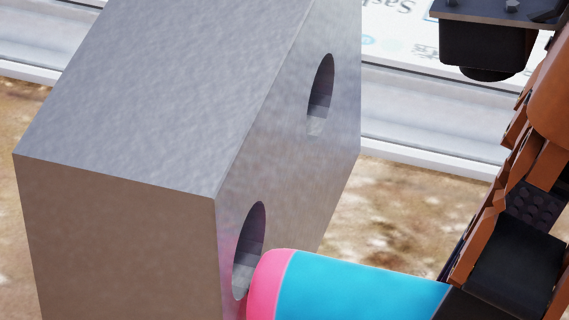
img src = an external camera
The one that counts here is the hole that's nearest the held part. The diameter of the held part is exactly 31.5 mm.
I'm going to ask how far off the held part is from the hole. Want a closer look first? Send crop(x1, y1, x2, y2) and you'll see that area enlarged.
crop(170, 110, 380, 320)
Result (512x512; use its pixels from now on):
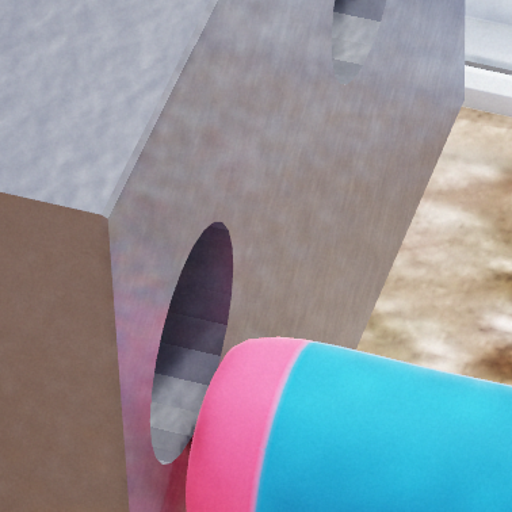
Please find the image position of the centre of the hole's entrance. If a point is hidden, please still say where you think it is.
(192, 342)
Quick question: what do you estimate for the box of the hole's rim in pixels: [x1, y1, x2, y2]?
[150, 221, 233, 464]
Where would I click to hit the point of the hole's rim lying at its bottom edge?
(163, 464)
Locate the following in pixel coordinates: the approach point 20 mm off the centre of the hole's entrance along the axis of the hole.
(339, 376)
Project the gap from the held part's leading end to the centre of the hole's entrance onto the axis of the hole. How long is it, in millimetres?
2.3 mm
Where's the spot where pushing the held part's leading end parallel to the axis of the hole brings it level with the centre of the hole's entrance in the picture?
(195, 437)
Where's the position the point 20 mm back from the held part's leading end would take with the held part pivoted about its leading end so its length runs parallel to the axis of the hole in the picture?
(355, 475)
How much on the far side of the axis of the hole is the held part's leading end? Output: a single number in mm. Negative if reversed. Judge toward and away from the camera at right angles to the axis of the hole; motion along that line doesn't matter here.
12.9
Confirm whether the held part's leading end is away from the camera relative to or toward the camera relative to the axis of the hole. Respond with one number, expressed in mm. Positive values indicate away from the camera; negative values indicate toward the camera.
12.9
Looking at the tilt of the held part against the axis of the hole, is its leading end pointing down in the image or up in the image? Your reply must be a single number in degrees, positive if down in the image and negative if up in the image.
1
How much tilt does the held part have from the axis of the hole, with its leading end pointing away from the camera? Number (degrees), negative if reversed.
-1
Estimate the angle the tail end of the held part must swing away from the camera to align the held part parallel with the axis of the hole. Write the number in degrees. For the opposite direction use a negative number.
-1
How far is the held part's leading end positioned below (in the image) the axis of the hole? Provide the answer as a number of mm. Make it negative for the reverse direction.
12.0
